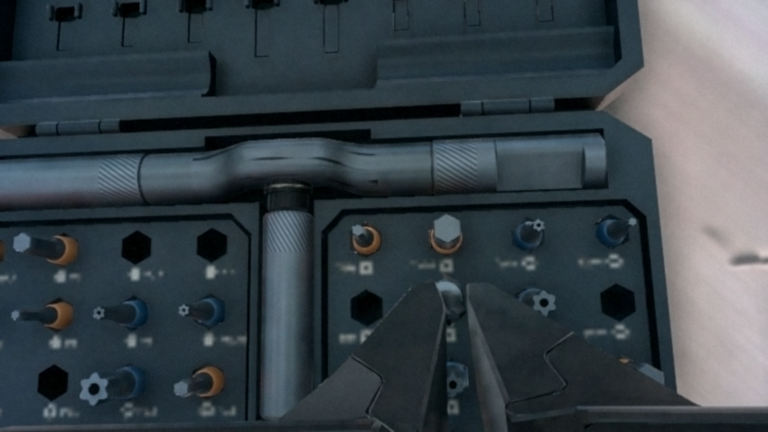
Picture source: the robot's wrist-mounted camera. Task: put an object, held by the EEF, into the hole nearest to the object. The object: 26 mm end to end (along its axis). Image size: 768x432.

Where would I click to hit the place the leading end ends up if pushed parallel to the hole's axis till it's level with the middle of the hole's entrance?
(441, 293)
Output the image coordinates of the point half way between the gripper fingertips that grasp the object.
(448, 318)
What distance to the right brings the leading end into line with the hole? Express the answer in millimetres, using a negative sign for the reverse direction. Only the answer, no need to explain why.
1.6
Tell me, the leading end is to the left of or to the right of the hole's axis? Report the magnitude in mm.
Left, 1.6 mm
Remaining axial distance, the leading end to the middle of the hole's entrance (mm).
Can't tell exactly from nearly end-on: roughly 11 to 25 mm. A side view would settle it.
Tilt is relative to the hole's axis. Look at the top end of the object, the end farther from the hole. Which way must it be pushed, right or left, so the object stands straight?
Left
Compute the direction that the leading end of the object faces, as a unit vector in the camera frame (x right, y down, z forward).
[0.02, -0.04, 1.00]
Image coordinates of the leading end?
(441, 290)
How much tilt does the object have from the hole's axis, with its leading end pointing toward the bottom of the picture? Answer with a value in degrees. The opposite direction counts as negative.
-12.0
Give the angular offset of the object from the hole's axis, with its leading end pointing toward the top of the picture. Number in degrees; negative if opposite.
12.0
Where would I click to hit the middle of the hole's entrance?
(448, 306)
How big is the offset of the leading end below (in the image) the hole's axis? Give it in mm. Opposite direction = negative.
-2.7
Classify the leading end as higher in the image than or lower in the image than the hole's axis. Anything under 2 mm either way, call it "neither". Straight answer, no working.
Higher
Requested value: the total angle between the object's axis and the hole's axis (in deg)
12.5°
